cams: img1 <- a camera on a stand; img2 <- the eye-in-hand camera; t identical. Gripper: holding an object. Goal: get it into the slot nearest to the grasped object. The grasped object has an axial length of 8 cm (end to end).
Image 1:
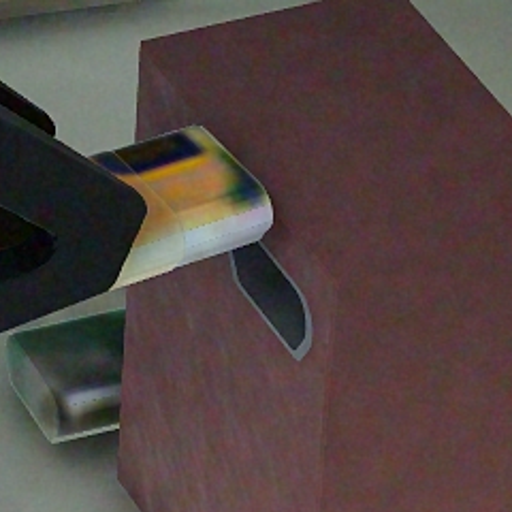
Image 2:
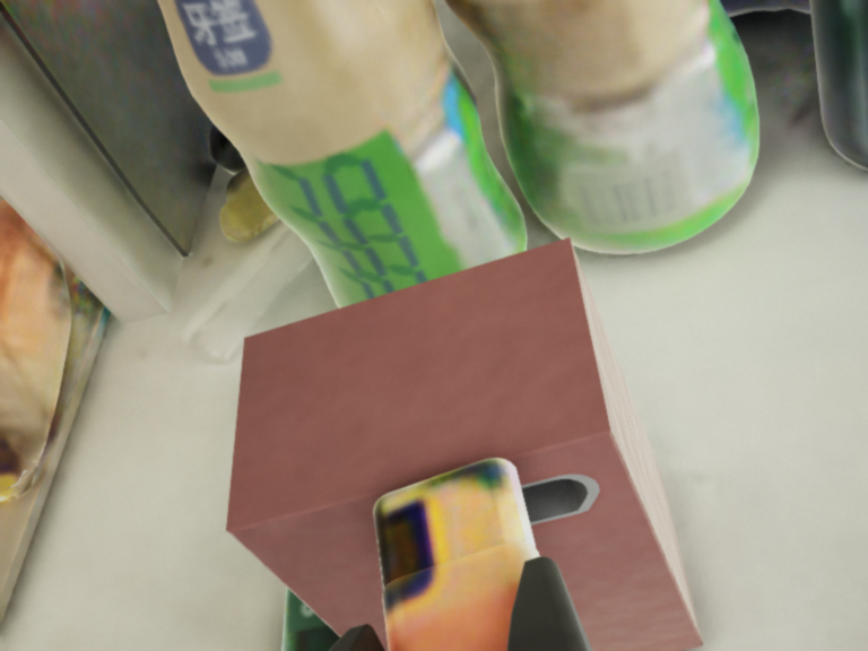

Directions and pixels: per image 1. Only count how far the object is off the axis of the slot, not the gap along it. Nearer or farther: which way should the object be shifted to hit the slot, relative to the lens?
Farther

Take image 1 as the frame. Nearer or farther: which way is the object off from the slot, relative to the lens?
Nearer

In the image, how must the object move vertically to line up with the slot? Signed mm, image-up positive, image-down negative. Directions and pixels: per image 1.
-15.4 mm

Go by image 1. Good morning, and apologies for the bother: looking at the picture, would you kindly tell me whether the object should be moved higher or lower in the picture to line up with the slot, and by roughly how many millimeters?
Lower, by 15.4 mm

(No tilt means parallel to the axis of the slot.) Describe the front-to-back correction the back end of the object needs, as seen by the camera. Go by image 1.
Leaning away from the camera

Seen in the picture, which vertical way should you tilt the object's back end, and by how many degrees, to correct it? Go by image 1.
Up, 4°
